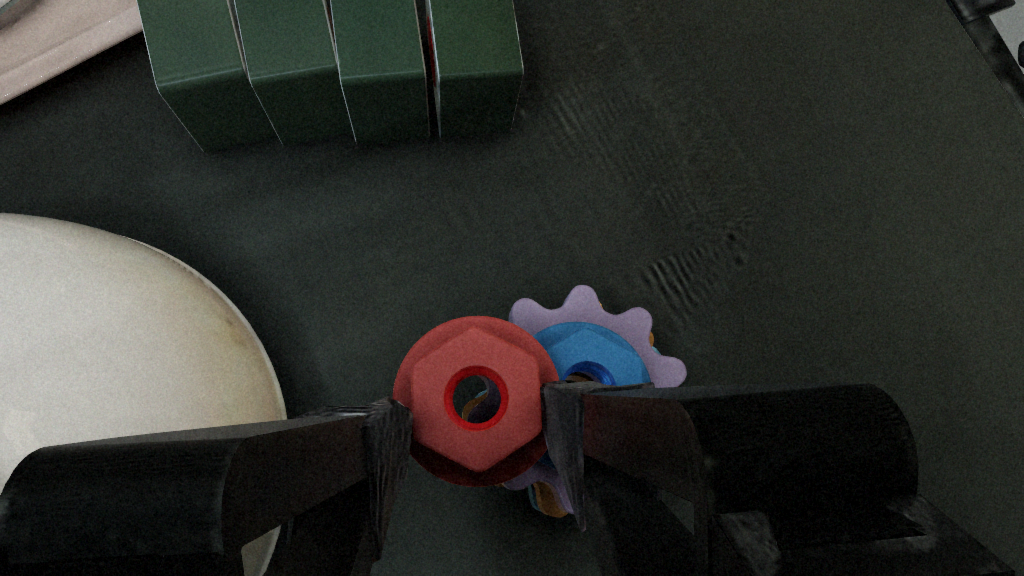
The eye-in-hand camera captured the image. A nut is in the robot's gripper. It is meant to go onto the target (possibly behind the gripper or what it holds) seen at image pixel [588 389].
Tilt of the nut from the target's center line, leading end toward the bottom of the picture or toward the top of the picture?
up
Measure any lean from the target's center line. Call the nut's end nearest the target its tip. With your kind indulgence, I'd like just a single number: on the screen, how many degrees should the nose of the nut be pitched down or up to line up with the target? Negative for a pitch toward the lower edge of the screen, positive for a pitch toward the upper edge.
-4°
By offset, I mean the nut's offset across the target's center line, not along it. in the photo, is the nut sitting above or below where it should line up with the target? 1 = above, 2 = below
2
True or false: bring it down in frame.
False
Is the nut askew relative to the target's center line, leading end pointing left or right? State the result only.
right
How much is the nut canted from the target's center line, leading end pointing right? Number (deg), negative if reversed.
+3
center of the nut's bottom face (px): [477, 399]
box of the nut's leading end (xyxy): [393, 316, 561, 486]
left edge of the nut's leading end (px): [393, 399]
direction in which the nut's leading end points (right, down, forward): [-0.03, 0.17, 0.98]
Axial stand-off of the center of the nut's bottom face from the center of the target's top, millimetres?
Hard to tell when looking along the axis: probably 0 to 17 mm. A look from the side would settle it.
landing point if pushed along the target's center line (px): [476, 401]
